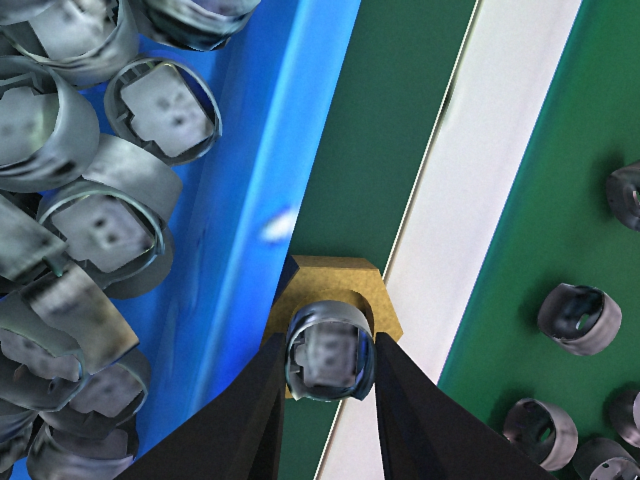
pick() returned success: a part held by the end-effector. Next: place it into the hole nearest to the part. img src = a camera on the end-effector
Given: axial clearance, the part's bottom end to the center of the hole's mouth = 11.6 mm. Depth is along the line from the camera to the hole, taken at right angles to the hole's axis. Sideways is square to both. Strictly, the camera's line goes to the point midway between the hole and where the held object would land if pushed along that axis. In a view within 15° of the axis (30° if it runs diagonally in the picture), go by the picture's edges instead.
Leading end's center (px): (328, 343)
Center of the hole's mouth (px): (331, 335)
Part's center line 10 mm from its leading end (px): (330, 361)
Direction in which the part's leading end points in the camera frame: [-0.04, -0.23, 0.97]
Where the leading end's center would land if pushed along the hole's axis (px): (318, 326)
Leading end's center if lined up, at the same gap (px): (342, 352)

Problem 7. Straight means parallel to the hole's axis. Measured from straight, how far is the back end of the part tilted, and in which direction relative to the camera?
7°, toward the camera

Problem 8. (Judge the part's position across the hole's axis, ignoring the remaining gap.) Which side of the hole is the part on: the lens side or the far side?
the lens side

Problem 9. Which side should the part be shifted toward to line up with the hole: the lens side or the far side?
the far side

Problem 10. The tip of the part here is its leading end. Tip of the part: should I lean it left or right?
Left.
